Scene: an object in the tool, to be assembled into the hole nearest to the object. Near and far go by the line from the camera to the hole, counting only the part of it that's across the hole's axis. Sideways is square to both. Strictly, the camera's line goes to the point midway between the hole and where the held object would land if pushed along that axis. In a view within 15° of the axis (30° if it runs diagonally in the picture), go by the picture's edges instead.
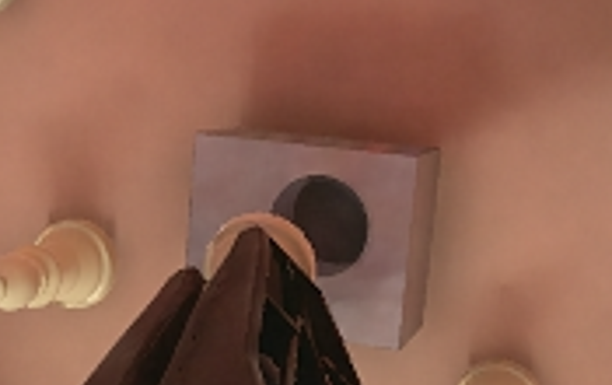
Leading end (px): (262,263)
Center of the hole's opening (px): (318,226)
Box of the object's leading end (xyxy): [210, 211, 316, 314]
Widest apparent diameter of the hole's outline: 103 px
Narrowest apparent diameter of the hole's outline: 98 px
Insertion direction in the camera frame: [0.32, -0.12, 0.94]
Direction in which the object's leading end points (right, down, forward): [0.23, -0.33, 0.91]
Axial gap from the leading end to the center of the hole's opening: 31 mm
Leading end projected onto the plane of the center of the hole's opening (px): (321,235)
